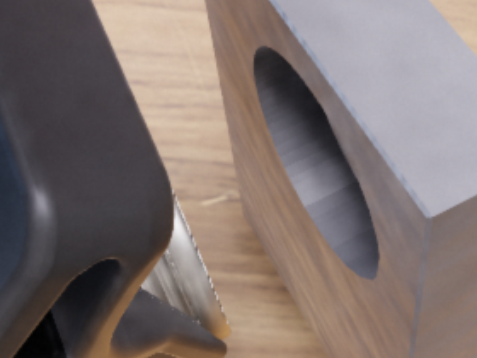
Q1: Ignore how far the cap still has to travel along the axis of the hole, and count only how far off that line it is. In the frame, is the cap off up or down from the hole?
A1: down

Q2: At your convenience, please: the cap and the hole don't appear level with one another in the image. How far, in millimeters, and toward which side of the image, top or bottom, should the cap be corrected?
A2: Toward the top, 1 mm

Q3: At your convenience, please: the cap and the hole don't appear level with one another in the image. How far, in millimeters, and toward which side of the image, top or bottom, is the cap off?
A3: Toward the bottom, 1 mm

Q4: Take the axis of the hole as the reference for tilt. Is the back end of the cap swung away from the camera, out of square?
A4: Yes

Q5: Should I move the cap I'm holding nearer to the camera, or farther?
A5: I should move it nearer.

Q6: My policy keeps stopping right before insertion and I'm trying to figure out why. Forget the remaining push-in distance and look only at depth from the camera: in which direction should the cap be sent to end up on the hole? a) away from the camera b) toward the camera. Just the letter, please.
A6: b

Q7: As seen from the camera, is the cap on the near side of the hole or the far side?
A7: far

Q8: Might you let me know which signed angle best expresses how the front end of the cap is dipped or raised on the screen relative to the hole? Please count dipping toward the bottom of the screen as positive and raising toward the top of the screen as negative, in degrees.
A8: +3°
